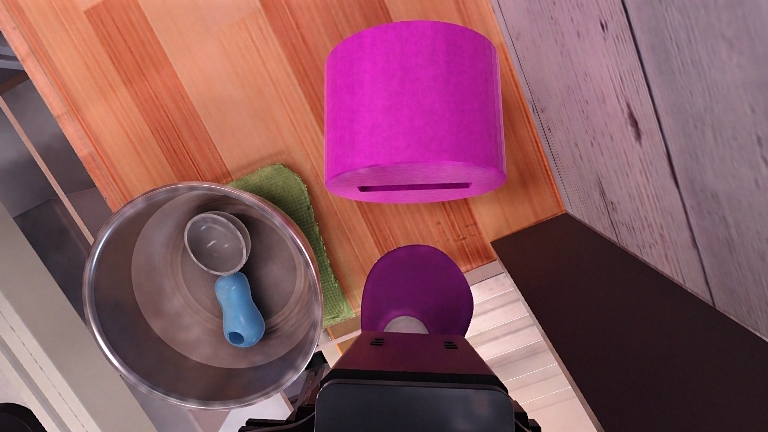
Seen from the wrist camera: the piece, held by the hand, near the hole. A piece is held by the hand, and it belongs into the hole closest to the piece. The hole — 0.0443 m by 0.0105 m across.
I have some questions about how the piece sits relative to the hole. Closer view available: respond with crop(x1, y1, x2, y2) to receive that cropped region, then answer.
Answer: crop(290, 170, 510, 390)
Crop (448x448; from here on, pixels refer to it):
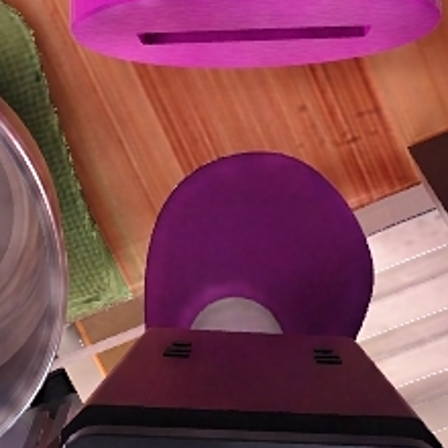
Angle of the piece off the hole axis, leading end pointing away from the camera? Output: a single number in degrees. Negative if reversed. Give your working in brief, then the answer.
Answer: If it were straight, the piece would be seen about 85° from end-on
It's seen about 86° from end-on
Its rear end leans 86 - 85 = 1° farther from the camera, so its leading end points closer to the camera
Answer: -1
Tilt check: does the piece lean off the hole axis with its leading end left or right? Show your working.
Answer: Leading end at [257, 151]
30 mm back along its center line: [258, 310]
If it were straight, that would be at [262, 310]
The difference has a component of 4.7 px left
At about 5.31 px/mm, that's 4.7 / 5.31 = 0.9 mm
Its rear end leans asin(0.9 / 30) = 2° that way, so its leading end points right
Answer: right
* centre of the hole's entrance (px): [253, 35]
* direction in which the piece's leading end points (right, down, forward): [0.01, -0.99, 0.14]
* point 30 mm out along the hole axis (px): [258, 191]
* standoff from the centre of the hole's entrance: 22.2 mm
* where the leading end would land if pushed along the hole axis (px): [254, 40]
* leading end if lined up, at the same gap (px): [256, 149]
